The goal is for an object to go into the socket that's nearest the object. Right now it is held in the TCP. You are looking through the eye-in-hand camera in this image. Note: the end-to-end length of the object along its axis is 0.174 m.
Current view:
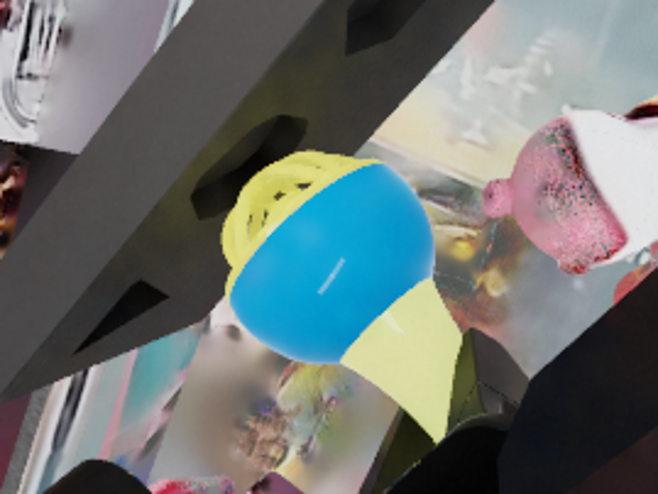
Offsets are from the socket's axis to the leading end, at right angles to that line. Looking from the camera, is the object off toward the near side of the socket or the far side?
Near side

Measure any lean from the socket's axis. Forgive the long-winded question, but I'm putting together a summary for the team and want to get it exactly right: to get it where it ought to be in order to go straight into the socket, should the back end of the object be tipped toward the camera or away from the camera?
Away

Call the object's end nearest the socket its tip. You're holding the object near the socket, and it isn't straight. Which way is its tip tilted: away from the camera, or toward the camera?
away

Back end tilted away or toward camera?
toward
